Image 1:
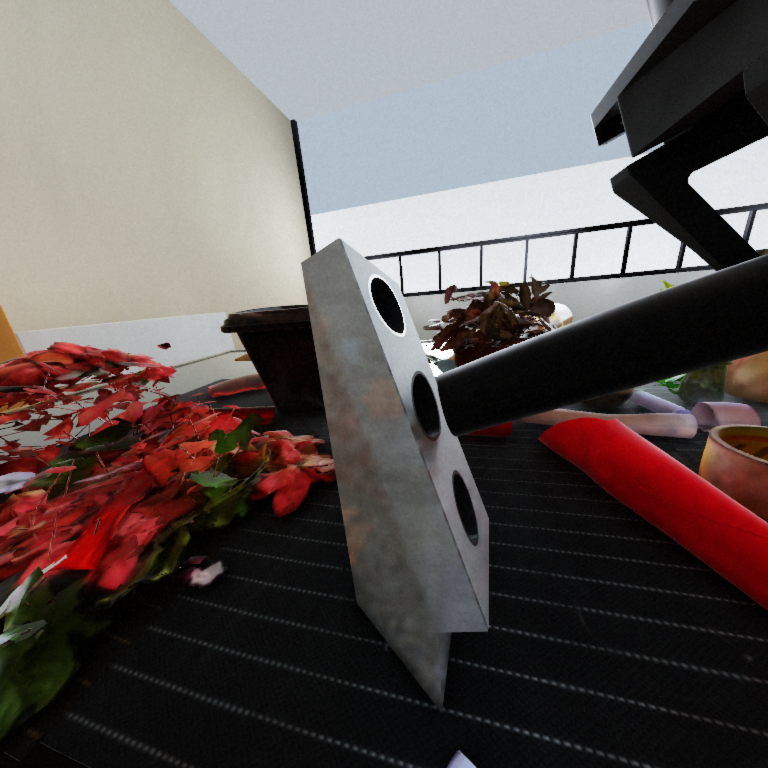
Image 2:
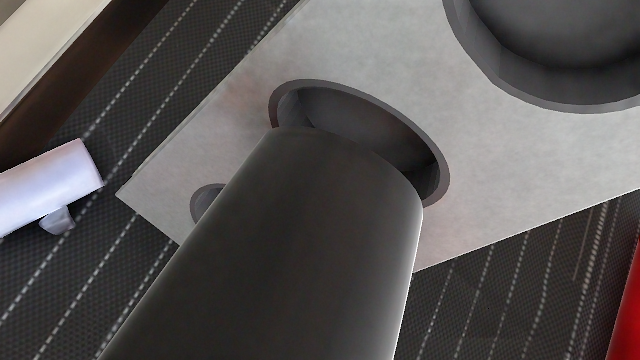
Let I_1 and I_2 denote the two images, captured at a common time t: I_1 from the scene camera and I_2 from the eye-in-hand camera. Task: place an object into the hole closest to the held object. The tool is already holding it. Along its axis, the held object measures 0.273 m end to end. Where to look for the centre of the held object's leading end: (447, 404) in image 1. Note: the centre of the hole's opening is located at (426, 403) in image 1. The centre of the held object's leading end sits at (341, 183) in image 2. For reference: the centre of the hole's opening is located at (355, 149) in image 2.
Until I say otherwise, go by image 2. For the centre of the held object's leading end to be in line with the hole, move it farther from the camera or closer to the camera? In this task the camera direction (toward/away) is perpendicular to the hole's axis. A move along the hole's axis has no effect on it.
closer

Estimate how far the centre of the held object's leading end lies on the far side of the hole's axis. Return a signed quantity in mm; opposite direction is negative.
+4.1

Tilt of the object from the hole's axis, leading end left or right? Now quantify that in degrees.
1° right

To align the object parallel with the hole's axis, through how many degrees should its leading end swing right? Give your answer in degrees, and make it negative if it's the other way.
-1

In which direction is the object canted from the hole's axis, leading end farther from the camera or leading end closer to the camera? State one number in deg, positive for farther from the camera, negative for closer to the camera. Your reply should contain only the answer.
0

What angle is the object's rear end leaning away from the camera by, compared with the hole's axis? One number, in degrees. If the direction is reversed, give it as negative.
0

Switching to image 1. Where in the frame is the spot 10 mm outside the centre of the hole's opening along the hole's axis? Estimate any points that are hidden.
(445, 397)

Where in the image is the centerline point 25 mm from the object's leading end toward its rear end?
(497, 387)

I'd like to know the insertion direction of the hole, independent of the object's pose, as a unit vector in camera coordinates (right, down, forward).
[-0.87, 0.34, 0.36]

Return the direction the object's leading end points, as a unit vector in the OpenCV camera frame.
[-0.86, 0.34, 0.39]

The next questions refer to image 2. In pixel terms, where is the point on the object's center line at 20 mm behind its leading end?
(314, 241)

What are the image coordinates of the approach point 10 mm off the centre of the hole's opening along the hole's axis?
(345, 174)

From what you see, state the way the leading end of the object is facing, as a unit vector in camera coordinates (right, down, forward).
[0.32, -0.63, 0.71]

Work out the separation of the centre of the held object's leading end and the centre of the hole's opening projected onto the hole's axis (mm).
9.5

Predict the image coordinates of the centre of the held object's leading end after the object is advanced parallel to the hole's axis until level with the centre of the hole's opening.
(350, 160)

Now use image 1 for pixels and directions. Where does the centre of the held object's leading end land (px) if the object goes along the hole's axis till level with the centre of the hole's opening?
(429, 409)
